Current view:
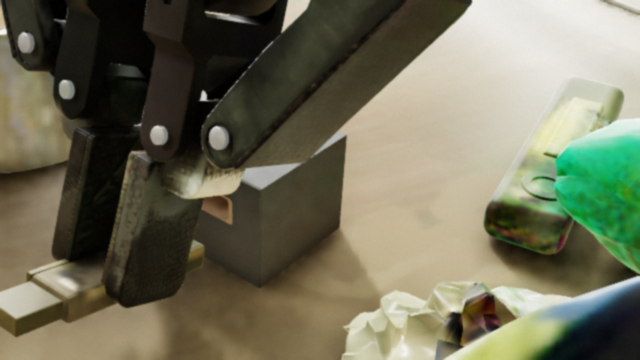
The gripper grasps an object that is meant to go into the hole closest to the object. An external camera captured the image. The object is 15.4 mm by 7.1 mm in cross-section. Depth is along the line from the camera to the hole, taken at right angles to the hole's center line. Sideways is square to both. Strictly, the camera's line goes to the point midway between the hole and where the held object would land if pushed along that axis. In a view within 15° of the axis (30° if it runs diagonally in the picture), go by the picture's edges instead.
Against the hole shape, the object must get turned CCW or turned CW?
CW
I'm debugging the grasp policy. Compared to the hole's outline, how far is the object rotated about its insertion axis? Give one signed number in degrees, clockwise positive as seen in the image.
-3°
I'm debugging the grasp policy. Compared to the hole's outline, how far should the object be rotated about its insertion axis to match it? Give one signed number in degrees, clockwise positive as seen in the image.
3°
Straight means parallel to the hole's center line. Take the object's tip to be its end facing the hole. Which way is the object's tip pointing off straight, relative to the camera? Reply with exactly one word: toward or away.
away
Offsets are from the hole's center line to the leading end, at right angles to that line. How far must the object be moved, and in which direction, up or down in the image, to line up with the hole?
7 mm up
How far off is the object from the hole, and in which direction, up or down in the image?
7 mm down
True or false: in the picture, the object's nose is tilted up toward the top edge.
False
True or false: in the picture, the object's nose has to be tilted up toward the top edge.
True
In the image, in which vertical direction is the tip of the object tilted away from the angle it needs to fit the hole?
Down
